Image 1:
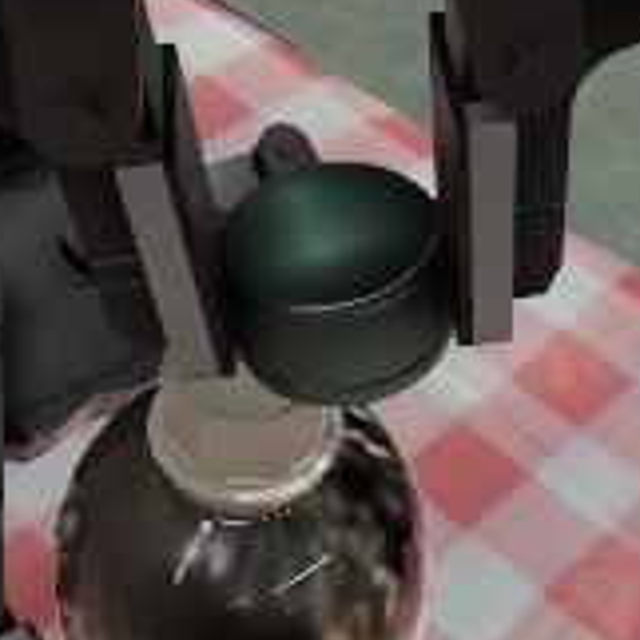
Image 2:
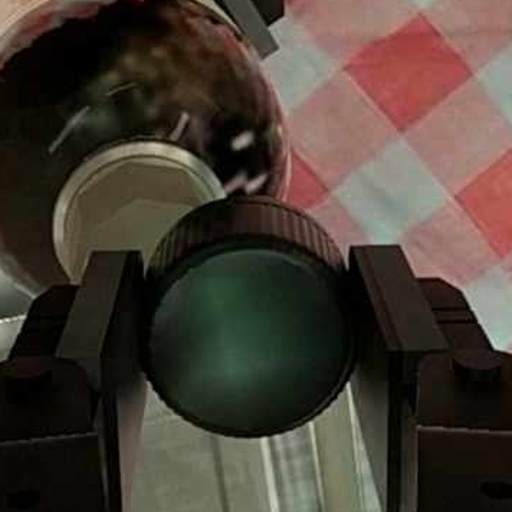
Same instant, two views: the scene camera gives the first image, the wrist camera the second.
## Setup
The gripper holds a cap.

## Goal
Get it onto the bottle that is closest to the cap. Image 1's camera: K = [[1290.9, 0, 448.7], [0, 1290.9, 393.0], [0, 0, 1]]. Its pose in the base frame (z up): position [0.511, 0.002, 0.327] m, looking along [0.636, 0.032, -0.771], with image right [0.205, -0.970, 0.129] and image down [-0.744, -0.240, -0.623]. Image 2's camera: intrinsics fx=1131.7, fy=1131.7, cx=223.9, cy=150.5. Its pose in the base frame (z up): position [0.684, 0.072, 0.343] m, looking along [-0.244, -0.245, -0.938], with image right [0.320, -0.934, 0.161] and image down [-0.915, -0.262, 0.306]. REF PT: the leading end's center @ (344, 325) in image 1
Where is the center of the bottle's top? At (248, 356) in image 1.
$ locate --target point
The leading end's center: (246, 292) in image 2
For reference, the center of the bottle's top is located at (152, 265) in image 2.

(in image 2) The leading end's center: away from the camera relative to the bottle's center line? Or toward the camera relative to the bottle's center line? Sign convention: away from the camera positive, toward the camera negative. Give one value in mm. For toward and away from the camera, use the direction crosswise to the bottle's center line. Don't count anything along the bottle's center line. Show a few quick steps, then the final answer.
Image 2: leading end at (246, 292), bottle at (152, 265)
Image 1: leading end at (344, 325), bottle at (248, 356)
Let g be the gap along the axis, d the offset away from image 2's camera, and s the offset to the right in image 2
s ≈ 11.9 mm
In image 2 it looks 7.2 mm out along the axis: 0.41 g + 0.91 d - 0.08 s = 7.2
In image 1 it looks 4.6 mm out along the axis: 0.65 g - 0.72 d + 0.25 s = 4.6
Solving: g = 8.3 mm, d = 5.2 mm
Answer: 5.2

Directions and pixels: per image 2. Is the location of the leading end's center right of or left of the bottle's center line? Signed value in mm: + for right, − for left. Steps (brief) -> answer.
Leading end at (246, 292), bottle at (152, 265)
Gap along the axis ≈ 8.3 mm
Pushed straight on, it lands at (237, 268)
Its miss has a component of 79.0 px right
Scale that way ≈ 6.66 px/mm
Offset = 79.0 / 6.66 = 11.9 mm
Answer: 11.9

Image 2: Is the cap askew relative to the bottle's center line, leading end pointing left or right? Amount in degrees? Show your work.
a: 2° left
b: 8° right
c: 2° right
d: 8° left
Leading end at (246, 292)
10 mm back along its center line: (248, 320)
If it were straight, that would be at (260, 323)
The difference has a component of 10.5 px left
At about 7.34 px/mm, that's 10.5 / 7.34 = 1.4 mm
Its rear end leans asin(1.4 / 10) = 8° that way, so its leading end points right
Answer: b

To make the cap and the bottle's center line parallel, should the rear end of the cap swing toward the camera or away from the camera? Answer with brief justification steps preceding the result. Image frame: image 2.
If it were straight, the cap would be seen about 27° from end-on
It's seen about 23° from end-on
Its rear end leans 27 - 23 = 4° toward the camera, so its leading end points away from the camera
Answer: Away

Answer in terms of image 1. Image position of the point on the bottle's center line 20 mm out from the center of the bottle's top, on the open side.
(249, 255)

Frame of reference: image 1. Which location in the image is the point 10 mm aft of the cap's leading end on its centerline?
(337, 272)

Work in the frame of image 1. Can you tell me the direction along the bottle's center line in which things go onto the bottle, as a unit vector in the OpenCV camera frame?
[-0.13, 0.62, 0.77]

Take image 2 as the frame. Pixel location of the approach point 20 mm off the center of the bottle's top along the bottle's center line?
(167, 325)

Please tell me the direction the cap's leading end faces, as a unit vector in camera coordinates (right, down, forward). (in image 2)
[0.00, -0.27, 0.96]

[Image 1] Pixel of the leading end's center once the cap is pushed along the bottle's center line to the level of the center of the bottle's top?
(340, 364)

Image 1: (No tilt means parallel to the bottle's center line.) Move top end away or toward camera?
toward

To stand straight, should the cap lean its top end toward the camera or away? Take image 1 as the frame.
toward
